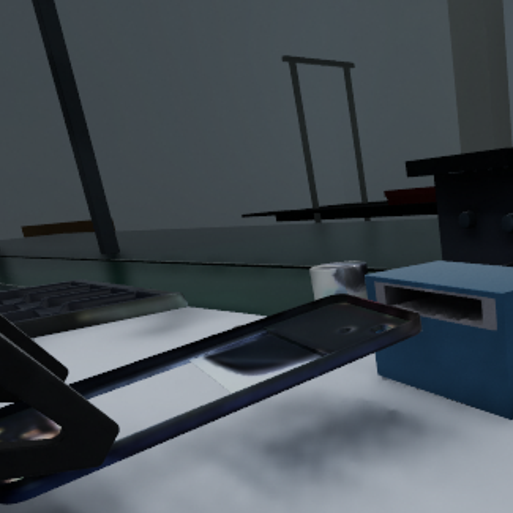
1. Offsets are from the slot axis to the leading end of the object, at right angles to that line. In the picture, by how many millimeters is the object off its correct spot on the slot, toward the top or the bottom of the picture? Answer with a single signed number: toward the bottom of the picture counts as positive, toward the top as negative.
-3 mm
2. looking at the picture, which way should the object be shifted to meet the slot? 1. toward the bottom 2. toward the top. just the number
1
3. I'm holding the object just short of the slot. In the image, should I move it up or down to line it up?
down
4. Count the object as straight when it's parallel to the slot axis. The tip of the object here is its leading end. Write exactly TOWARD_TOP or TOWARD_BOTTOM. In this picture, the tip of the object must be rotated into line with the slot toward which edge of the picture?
TOWARD_BOTTOM
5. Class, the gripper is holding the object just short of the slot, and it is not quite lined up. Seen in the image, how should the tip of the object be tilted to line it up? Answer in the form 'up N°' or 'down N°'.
down 6°
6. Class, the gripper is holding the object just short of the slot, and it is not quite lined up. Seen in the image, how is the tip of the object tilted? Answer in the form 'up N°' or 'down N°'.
up 6°
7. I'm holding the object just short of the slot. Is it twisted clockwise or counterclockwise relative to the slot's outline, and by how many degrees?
Clockwise, 3 degrees.
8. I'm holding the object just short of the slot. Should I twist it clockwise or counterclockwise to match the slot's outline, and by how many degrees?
Counterclockwise, 3 degrees.
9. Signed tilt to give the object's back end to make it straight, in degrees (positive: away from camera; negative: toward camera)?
-2°
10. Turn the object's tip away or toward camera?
away
